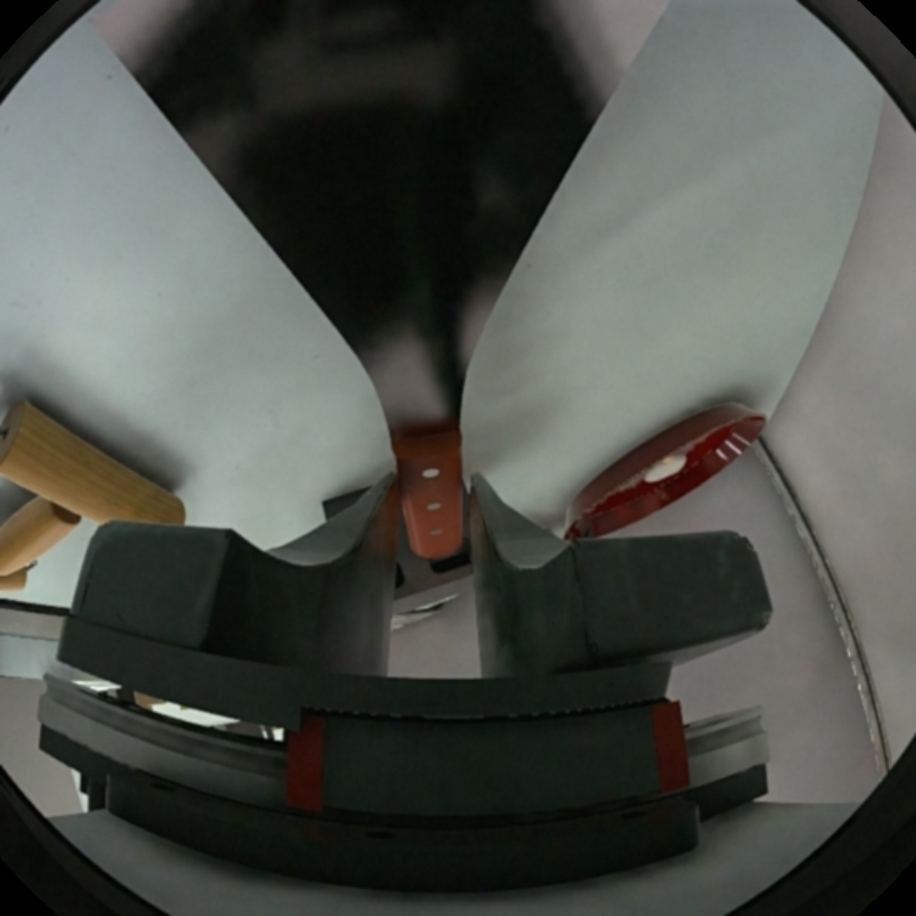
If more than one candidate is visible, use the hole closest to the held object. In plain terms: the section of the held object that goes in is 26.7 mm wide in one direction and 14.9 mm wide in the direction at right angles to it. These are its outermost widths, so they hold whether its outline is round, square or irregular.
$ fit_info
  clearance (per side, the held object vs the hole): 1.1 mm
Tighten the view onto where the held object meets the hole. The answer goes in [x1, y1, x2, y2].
[350, 450, 500, 600]
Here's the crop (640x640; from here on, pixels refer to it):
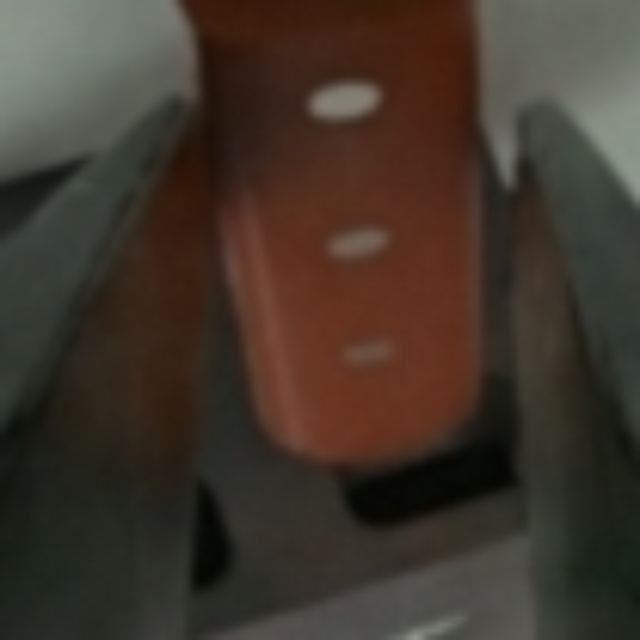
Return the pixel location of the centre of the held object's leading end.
(368, 403)
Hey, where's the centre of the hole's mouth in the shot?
(436, 450)
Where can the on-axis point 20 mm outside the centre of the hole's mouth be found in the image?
(437, 411)
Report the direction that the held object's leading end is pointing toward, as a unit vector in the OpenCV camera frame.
[-0.02, 0.48, 0.88]
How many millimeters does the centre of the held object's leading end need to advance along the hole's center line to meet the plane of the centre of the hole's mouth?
Unclear from nearly end-on: probably 11 to 38 mm. A look from the side would help.
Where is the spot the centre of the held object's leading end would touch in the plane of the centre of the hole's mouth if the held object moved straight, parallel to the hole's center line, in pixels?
(373, 448)
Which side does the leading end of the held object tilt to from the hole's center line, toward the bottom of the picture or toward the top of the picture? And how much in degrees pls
1° down
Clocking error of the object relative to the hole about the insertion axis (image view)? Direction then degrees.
CW 9 deg
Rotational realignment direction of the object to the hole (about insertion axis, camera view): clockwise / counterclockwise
counterclockwise
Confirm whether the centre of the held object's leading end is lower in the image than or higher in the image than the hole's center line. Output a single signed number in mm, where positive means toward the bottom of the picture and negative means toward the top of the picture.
-0.3
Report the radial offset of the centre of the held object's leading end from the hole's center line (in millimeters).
8.8
